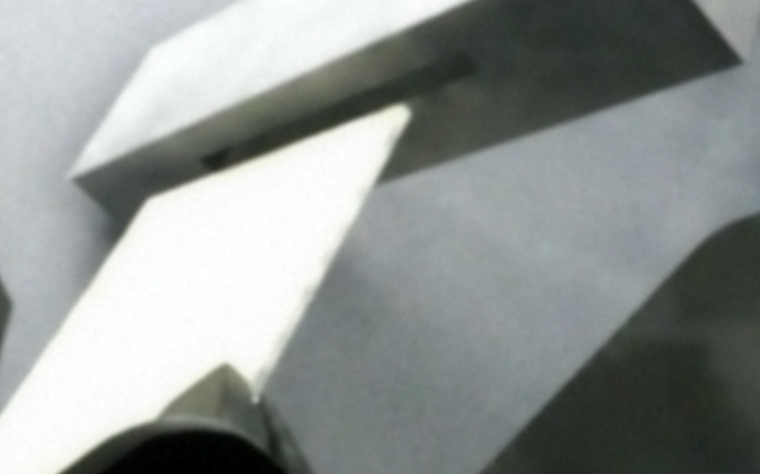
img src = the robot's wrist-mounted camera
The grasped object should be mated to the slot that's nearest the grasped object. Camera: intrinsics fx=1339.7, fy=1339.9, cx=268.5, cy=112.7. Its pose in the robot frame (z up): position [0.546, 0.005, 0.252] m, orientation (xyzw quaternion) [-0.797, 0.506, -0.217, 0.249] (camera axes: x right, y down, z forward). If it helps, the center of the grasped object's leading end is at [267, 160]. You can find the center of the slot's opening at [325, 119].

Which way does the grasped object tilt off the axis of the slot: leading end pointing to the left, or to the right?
right
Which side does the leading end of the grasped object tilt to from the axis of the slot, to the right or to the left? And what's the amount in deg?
right, 2°
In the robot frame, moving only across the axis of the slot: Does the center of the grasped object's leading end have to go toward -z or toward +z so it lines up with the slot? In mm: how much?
+z, 2.0 mm
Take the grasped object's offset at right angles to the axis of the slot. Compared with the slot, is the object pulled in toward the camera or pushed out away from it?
Pushed out
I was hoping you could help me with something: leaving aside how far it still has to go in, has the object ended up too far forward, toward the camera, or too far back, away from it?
back
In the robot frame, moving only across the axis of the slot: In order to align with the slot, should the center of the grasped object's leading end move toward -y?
yes
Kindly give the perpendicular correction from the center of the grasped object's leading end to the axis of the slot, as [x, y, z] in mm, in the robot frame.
[0.0, -6.0, 2.0]
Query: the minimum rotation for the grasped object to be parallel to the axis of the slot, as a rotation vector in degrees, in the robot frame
[0, -2, 2]
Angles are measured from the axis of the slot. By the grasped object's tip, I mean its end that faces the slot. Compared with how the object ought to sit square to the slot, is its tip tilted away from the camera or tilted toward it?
Away from the camera
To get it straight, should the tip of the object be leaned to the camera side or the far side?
Lean it 2° to the camera side.
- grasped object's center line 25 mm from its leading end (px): [201, 266]
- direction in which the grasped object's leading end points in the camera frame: [0.42, -0.66, 0.62]
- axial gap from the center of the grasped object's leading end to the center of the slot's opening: 11.5 mm
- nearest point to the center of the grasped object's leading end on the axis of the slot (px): [301, 167]
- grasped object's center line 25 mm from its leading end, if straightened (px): [206, 272]
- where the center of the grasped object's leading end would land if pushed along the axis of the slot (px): [293, 114]
